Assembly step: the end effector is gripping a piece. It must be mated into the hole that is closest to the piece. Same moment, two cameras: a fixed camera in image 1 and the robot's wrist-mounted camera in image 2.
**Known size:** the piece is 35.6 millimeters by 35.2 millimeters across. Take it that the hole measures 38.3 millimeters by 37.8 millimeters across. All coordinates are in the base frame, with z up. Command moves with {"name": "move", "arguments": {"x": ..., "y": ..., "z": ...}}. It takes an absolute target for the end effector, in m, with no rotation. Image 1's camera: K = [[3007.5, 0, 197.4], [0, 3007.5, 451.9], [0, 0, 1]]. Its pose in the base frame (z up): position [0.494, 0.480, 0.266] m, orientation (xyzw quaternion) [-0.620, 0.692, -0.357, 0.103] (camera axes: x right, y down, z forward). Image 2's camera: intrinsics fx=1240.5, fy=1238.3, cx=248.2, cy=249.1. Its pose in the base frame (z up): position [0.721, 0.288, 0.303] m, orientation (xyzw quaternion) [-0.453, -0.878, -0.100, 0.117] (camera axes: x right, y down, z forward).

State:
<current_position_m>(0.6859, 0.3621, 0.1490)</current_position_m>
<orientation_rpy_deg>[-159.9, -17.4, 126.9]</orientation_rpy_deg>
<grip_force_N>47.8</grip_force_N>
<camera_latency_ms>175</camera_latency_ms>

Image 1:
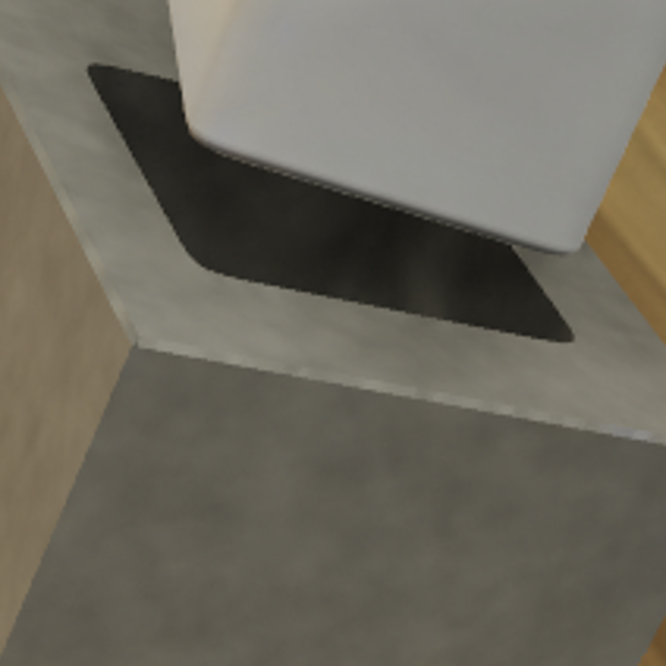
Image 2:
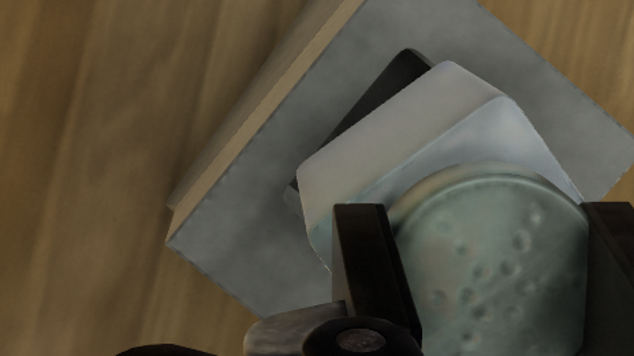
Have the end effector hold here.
{"name": "move", "arguments": {"x": 0.6859, "y": 0.3621, "z": 0.1490}}
